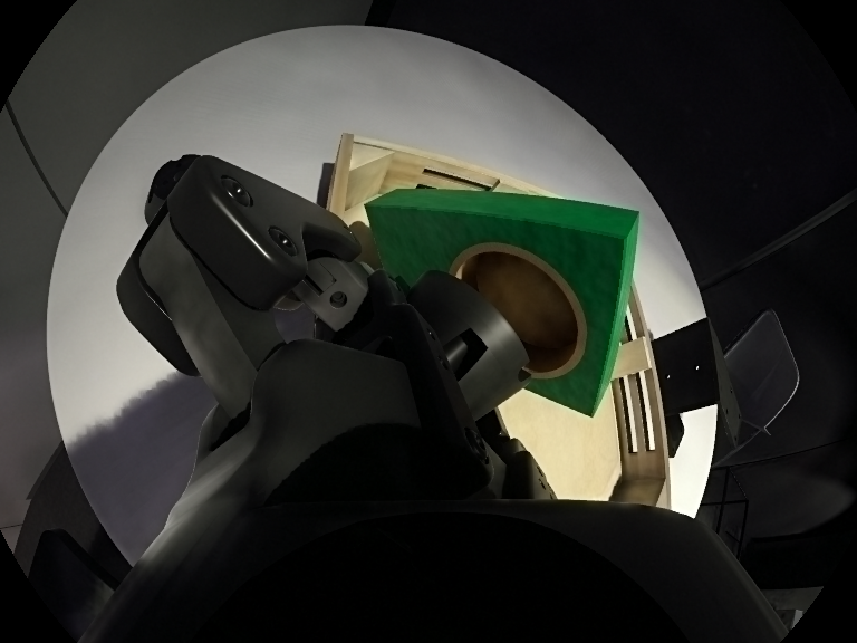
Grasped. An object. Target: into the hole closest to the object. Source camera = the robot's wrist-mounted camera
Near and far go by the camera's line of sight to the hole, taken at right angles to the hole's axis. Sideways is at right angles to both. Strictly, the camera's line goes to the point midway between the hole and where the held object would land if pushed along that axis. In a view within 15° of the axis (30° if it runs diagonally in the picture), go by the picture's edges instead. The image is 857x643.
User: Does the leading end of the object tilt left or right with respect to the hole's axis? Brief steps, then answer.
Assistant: Leading end at [471, 332]
10 mm back along its center line: [454, 348]
If it were straight, that would be at [456, 347]
The difference has a component of 1.0 px left
At about 2.51 px/mm, that's 1.0 / 2.51 = 0.4 mm
Its back end leans asin(0.4 / 10) = 2° that way, so its leading end points right
So: right

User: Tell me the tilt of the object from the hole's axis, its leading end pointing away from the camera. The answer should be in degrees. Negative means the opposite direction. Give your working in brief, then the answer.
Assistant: If it were straight, the object would be seen about 55° from end-on
It's seen about 69° from end-on
Its back end leans 69 - 55 = 14° farther from the camera, so its leading end points closer to the camera
So: -14

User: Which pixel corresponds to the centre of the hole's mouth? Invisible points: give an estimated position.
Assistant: [510, 317]

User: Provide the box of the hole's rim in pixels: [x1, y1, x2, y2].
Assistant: [453, 251, 577, 372]

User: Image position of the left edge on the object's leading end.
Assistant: [419, 280]

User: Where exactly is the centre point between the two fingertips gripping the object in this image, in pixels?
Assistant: [430, 351]

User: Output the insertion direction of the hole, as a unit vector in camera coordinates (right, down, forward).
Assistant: [0.65, -0.56, 0.51]

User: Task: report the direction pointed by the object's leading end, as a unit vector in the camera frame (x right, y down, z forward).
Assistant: [0.72, -0.63, 0.29]

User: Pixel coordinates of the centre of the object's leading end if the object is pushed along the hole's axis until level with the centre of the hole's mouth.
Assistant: [495, 307]

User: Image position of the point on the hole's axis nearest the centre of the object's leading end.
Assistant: [487, 343]
